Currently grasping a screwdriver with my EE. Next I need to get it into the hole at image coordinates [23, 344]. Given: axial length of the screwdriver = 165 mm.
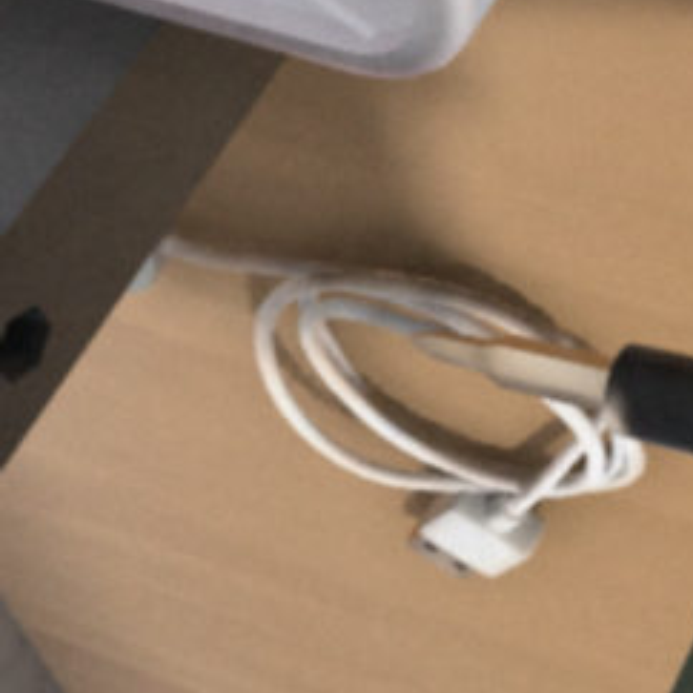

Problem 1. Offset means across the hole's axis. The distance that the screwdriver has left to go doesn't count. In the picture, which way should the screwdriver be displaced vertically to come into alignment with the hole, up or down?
Down

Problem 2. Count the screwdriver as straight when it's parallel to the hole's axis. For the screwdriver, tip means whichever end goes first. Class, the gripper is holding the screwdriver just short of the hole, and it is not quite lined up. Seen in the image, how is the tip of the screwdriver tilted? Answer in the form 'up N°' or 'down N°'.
down 2°

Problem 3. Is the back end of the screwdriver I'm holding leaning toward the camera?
Yes.
